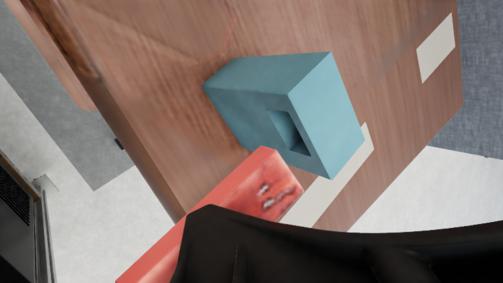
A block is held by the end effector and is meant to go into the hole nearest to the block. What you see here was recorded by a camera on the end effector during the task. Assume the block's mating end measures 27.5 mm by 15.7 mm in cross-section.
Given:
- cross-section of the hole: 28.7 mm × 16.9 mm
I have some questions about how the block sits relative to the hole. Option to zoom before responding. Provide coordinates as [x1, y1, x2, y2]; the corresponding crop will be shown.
[200, 60, 380, 240]
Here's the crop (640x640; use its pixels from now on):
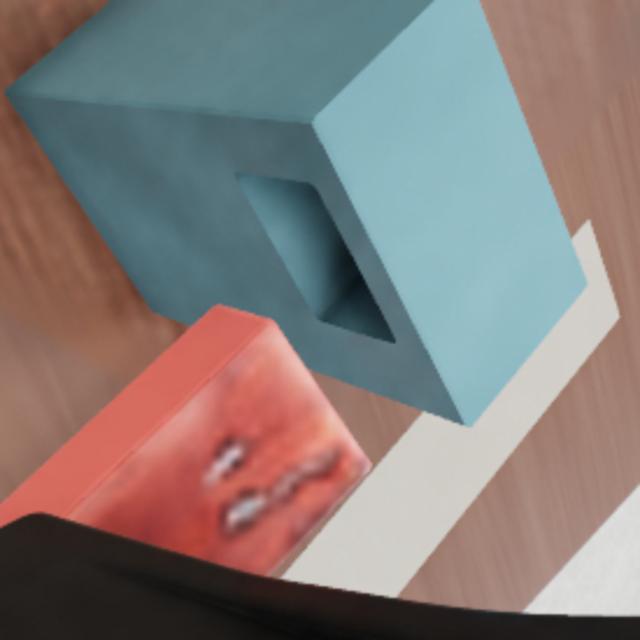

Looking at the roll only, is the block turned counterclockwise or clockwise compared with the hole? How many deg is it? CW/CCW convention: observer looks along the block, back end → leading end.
8.3° counterclockwise

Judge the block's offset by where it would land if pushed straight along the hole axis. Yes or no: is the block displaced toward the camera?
No

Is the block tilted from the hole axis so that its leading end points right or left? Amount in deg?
2.6° right

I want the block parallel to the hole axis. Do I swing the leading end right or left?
Left

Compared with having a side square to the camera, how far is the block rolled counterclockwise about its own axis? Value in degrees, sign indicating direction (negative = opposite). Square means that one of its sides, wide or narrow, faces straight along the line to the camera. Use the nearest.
-31.3

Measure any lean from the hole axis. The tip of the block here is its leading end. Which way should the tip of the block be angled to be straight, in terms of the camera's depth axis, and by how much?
Away from the camera, 3.2°

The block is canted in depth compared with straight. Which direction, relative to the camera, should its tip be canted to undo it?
Away from the camera
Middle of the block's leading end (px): (297, 382)
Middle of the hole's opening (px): (315, 258)
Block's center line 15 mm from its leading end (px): (220, 458)
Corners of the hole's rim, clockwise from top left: (231, 170), (314, 183), (399, 346), (316, 320)
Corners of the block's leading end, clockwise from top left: (216, 298), (276, 315), (379, 467), (315, 438)
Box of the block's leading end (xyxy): [216, 298, 379, 467]
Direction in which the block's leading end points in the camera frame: [0.71, -0.65, 0.27]
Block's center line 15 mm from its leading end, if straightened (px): (224, 461)
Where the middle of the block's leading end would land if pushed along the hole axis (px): (357, 316)
